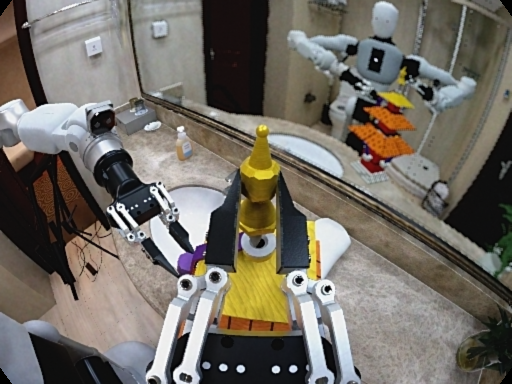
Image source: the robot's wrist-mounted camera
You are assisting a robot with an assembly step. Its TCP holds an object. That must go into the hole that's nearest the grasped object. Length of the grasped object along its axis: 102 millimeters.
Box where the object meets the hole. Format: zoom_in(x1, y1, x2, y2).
zoom_in(200, 180, 300, 280)
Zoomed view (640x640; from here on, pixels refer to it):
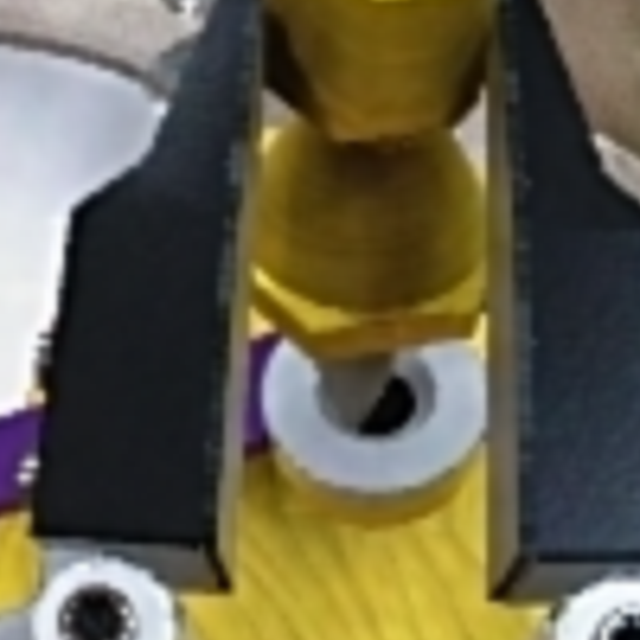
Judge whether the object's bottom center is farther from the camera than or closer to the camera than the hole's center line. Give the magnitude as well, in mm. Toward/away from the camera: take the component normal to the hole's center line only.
4.6 mm closer
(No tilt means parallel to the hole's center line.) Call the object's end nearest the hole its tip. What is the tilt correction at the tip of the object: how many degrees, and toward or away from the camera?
4° away from the camera
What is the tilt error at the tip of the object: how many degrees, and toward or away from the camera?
4° toward the camera
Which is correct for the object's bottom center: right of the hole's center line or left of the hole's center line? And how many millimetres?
3.1 mm left
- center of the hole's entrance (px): x=376, y=391
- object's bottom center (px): x=350, y=417
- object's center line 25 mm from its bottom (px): x=359, y=292
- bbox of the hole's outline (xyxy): [320, 345, 432, 439]
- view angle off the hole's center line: 32°
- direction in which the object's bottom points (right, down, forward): [-0.04, 0.76, 0.65]
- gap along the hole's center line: 0.7 mm
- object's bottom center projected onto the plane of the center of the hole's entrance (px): x=350, y=420
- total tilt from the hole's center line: 4°
